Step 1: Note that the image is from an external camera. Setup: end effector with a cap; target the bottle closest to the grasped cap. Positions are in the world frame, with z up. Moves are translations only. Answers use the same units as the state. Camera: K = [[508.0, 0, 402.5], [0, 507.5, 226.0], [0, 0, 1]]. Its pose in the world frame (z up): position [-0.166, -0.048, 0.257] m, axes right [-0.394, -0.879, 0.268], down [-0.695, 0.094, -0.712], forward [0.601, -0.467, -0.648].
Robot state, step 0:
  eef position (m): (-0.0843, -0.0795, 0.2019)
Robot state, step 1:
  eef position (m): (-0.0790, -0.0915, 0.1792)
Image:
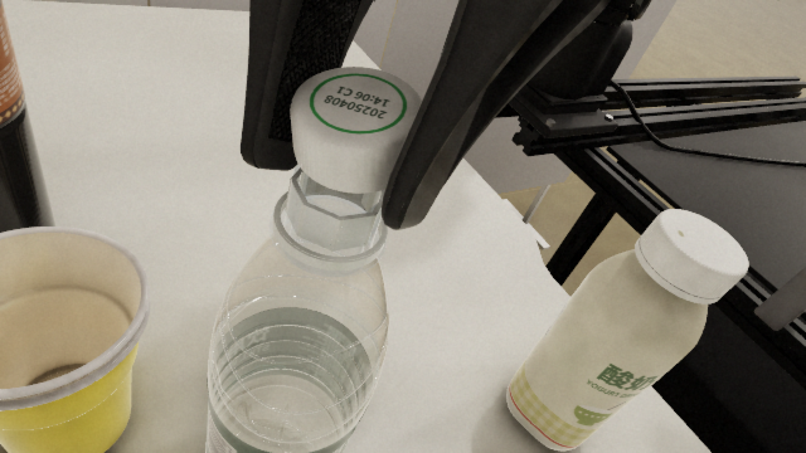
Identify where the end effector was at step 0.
(-0.0843, -0.0795, 0.2019)

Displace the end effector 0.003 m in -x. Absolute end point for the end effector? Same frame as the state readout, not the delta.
(-0.0820, -0.0915, 0.1792)
